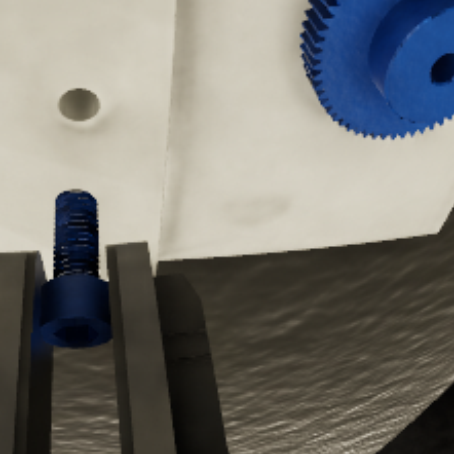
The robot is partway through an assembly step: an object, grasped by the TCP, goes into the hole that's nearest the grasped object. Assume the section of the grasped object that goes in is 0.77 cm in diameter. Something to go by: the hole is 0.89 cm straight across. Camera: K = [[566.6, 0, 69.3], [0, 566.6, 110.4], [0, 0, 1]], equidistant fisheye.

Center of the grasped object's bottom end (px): [76, 201]
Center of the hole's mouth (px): [79, 105]
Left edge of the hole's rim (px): [58, 105]
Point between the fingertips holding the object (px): [77, 313]
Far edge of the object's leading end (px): [76, 214]
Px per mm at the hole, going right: 4.5
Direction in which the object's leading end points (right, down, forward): [0.00, -0.68, 0.73]
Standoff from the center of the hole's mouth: 29 mm
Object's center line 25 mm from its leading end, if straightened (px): [75, 321]
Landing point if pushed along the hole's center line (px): [76, 103]

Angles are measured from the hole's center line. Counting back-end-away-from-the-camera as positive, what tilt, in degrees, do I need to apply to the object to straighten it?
-4 degrees

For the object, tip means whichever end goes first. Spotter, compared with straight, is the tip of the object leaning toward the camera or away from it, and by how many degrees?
Toward the camera, 4°

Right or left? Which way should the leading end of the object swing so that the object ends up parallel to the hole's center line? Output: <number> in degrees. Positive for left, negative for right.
0

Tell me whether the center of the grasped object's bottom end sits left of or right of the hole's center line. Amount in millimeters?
Left, 1 mm

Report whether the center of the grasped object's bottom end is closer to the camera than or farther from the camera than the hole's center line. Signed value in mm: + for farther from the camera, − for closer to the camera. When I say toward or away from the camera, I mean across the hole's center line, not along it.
-1

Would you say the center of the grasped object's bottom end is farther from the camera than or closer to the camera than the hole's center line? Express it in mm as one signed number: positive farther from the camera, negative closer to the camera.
-1
